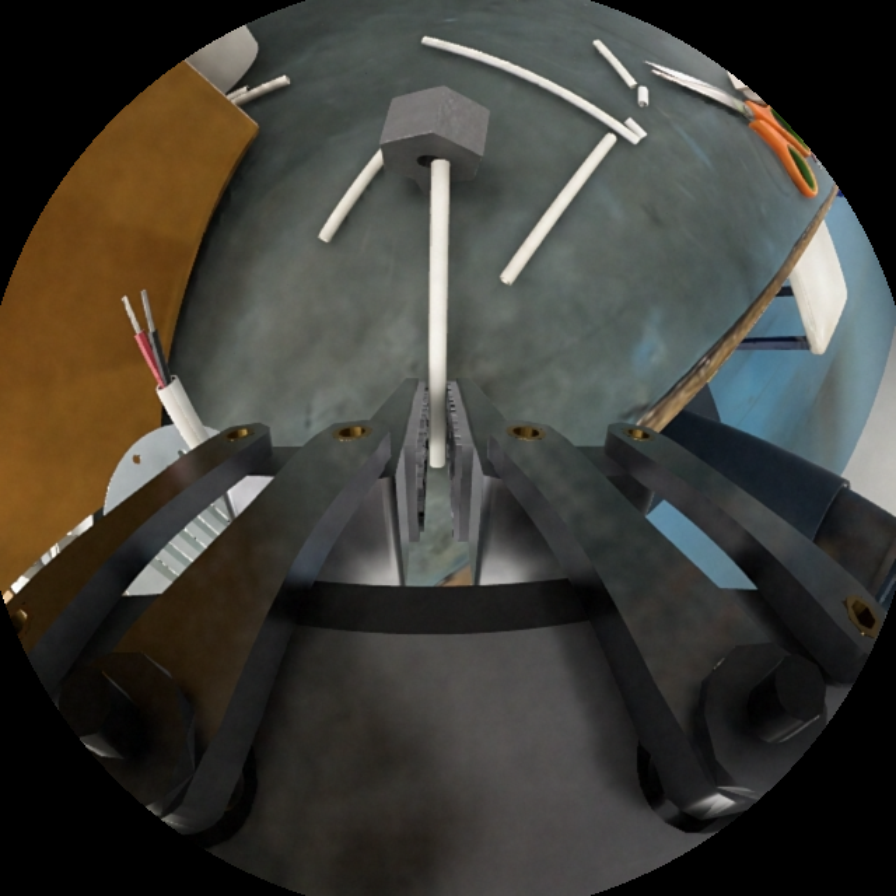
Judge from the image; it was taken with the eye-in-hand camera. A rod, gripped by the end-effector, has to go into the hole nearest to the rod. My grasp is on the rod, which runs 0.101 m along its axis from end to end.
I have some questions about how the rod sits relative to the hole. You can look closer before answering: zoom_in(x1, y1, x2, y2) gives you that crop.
zoom_in(390, 100, 530, 240)
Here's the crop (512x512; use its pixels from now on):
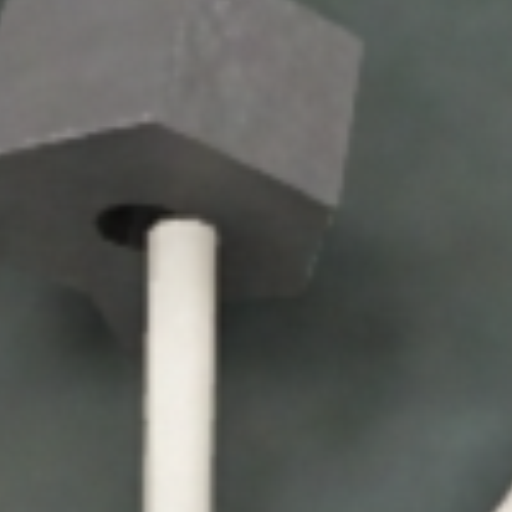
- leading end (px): (183, 232)
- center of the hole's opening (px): (143, 227)
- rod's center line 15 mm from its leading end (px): (180, 386)
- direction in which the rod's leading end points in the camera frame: [0.02, -0.90, -0.43]
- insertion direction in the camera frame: [0.14, -0.94, -0.31]
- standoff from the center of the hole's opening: 2 mm
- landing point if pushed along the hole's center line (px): (186, 214)
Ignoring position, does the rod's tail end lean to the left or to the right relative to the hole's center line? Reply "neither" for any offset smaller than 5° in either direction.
right
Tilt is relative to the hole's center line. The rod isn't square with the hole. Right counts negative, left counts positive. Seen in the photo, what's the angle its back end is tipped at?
-7.8°
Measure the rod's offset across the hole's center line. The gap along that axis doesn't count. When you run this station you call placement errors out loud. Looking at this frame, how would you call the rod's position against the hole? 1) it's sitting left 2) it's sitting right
2
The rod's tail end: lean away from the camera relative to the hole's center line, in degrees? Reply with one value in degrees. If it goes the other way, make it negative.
6.6
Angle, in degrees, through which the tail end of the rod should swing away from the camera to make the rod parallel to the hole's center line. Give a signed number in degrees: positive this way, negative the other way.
-6.6
